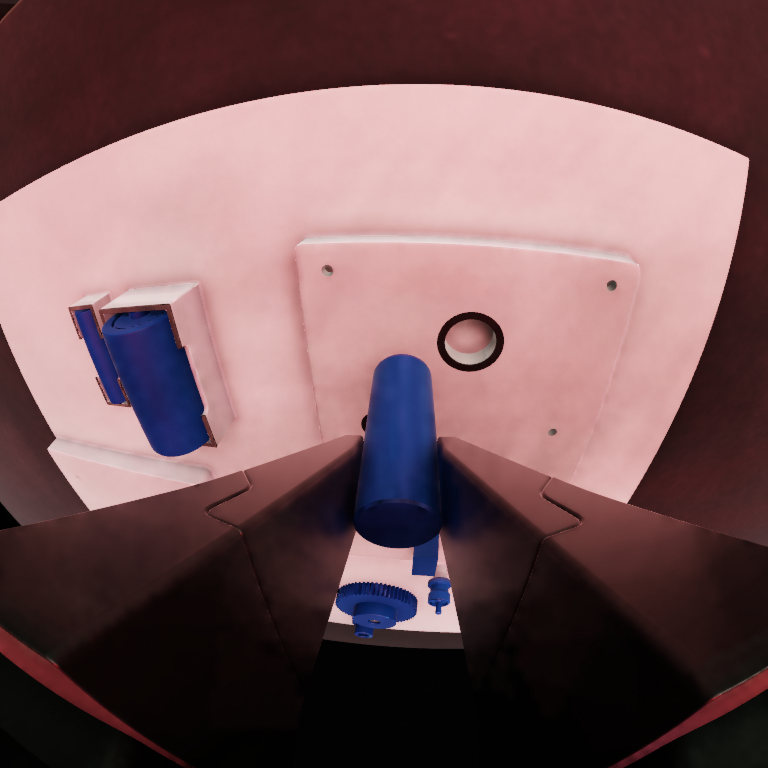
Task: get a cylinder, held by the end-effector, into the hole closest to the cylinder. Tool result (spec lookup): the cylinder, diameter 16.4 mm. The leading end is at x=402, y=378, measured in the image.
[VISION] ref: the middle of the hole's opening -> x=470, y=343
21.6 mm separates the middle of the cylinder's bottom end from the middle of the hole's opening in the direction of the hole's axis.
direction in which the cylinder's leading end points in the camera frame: [0.05, -0.57, 0.82]
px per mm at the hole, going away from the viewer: 2.7
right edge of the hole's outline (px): x=496, y=342
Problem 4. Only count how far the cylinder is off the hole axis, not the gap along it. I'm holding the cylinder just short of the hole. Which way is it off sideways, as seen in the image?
Left.
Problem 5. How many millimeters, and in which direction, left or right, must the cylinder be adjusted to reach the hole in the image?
20.9 mm, right
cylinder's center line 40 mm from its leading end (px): x=398, y=490
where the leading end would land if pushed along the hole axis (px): x=407, y=341
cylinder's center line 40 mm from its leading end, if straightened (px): x=386, y=490
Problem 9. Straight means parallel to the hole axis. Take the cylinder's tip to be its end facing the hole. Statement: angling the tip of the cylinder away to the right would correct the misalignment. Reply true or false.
true
